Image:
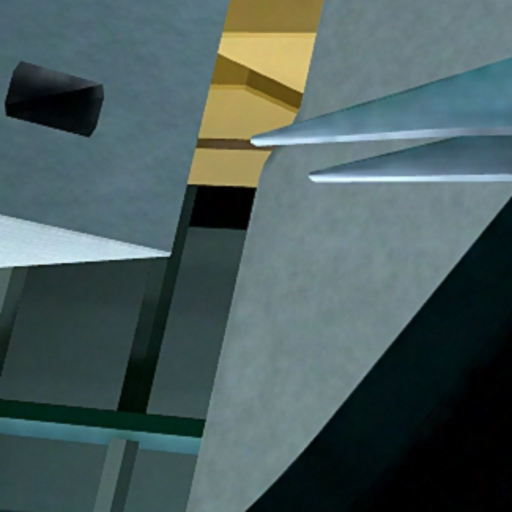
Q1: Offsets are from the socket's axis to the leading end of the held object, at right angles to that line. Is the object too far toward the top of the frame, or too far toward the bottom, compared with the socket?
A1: Too far toward the bottom
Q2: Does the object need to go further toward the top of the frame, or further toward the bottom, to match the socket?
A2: Further toward the top
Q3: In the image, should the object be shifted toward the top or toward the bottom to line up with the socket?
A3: Toward the top
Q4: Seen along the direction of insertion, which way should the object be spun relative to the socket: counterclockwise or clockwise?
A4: It should be spun counterclockwise.
